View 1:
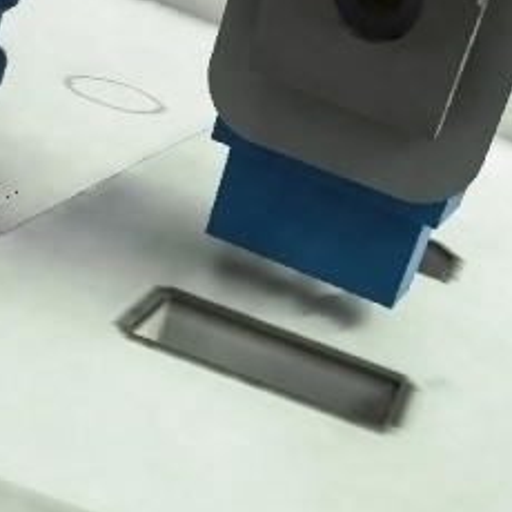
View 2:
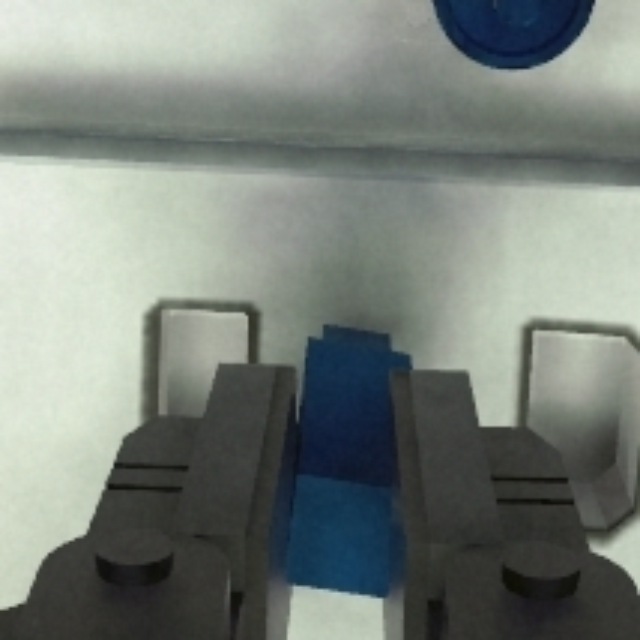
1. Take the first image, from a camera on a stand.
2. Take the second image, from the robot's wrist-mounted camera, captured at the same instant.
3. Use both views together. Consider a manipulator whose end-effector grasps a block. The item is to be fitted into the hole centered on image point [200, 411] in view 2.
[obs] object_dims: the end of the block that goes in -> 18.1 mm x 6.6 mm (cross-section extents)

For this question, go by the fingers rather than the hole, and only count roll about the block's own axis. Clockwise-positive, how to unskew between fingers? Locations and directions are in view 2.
-5°
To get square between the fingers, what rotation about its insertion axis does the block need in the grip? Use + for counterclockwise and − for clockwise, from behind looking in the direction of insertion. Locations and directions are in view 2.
5°
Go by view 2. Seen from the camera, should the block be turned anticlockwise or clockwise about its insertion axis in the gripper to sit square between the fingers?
Anticlockwise
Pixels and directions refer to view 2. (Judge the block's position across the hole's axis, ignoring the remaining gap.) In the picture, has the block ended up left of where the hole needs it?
No
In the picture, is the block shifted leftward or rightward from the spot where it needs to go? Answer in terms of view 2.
It's shifted rightward.
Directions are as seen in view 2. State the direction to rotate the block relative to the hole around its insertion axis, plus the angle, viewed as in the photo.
counterclockwise, 4°
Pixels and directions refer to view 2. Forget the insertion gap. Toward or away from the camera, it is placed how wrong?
Too much toward the camera
